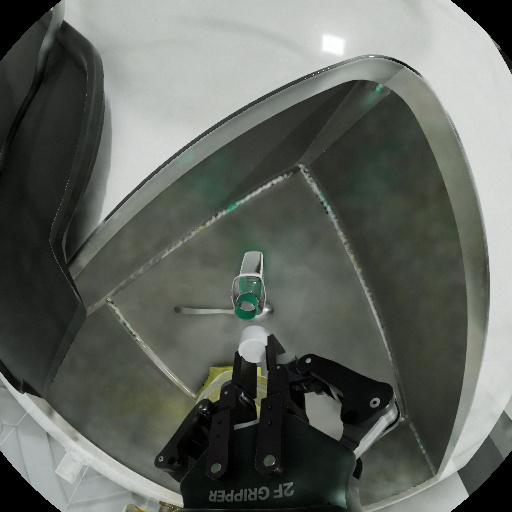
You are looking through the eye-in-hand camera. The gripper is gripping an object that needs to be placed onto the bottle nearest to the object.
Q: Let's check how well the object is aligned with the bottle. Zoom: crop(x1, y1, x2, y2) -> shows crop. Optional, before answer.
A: crop(200, 270, 300, 370)
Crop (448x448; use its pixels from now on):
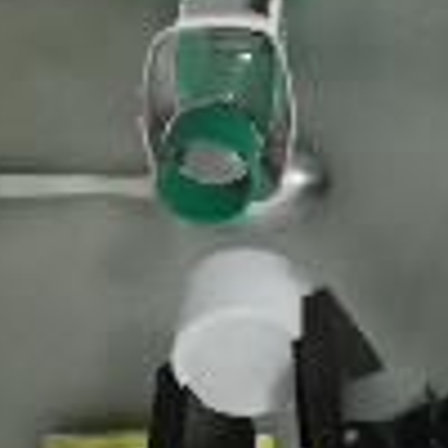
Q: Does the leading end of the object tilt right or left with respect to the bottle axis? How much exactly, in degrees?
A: 0 degrees
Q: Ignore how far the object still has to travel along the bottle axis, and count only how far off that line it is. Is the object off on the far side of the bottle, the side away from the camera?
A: Yes
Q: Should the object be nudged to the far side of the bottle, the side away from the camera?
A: No
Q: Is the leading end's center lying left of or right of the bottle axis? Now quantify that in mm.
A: right, 11.0 mm
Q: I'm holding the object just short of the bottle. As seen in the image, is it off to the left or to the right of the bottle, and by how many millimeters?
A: To the right, 11.0 mm
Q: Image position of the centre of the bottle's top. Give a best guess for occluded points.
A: [205, 182]
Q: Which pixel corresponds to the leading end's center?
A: [248, 302]
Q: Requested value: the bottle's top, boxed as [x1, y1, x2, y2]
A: [155, 137, 256, 225]
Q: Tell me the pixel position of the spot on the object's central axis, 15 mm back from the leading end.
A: [243, 354]
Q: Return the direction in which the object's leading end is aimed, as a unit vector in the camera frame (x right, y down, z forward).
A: [0.05, -0.25, 0.97]
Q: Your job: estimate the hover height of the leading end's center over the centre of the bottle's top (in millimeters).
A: 28.6 mm
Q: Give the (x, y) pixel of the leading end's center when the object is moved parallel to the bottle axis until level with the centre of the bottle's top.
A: [256, 218]
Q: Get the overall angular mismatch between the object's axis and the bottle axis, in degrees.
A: 1 degree
